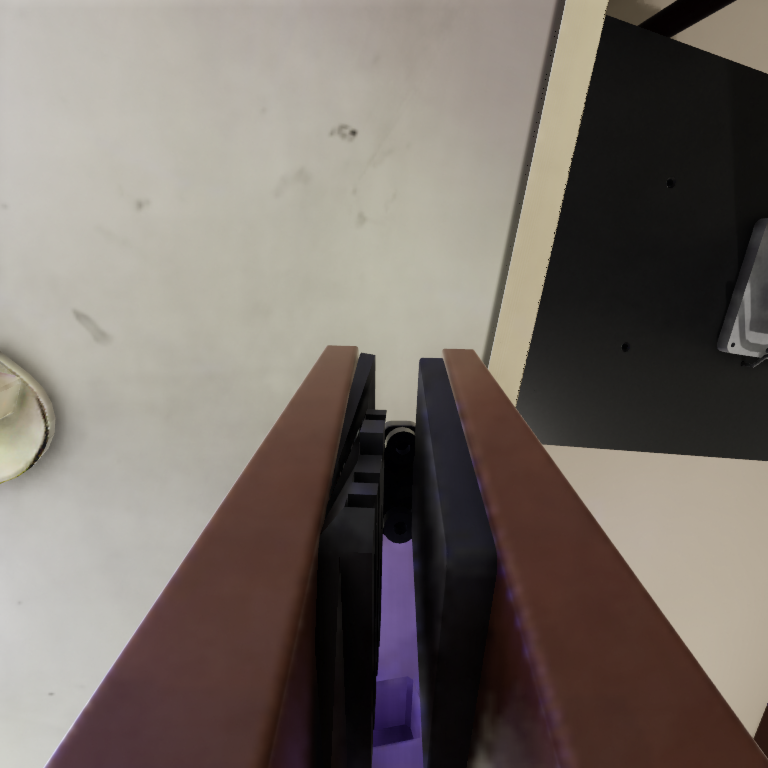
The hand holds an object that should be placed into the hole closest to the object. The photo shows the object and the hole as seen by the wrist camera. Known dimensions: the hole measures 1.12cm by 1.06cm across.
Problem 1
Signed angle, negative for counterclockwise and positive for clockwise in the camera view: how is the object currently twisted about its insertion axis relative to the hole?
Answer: 9°
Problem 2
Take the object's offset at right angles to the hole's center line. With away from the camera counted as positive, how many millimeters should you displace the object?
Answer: -3.5 mm
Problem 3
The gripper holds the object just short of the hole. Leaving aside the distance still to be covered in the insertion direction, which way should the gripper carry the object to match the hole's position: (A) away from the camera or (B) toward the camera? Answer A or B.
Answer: B
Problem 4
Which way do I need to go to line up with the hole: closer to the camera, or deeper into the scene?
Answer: Closer to the camera.
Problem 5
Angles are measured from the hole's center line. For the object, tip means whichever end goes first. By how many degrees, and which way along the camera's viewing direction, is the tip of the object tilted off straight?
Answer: 3° toward the camera
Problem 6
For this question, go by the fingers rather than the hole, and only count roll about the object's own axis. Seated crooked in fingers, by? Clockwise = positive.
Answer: -5°
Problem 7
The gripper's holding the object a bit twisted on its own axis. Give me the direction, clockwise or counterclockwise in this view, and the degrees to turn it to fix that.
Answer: Clockwise, 5°
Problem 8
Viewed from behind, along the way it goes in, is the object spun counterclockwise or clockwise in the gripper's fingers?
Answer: counterclockwise
